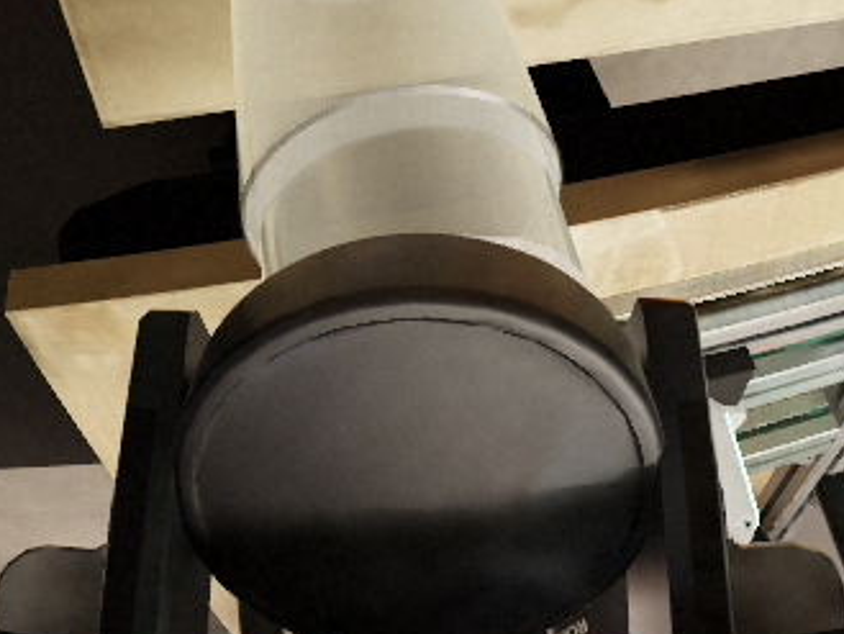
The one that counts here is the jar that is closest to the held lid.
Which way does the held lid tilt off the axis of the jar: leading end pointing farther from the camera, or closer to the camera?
farther
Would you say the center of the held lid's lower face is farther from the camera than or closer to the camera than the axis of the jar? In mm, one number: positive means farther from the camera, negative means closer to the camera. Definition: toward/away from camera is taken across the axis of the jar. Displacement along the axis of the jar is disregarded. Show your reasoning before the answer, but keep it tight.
Leading end at (418, 436), jar at (432, 337)
Gap along the axis ≈ 16.1 mm
Pushed straight on, it lands at (396, 319)
Its miss has a component of 25.0 px closer to the camera
Scale that way ≈ 4.29 px/mm
Offset = 25.0 / 4.29 = 5.8 mm
So: -5.8
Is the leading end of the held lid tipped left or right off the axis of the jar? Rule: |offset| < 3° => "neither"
right
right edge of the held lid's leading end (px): (646, 399)
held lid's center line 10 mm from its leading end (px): (418, 495)
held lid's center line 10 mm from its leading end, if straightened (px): (433, 518)
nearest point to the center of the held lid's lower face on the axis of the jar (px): (456, 451)
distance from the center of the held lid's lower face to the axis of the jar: 7.0 mm
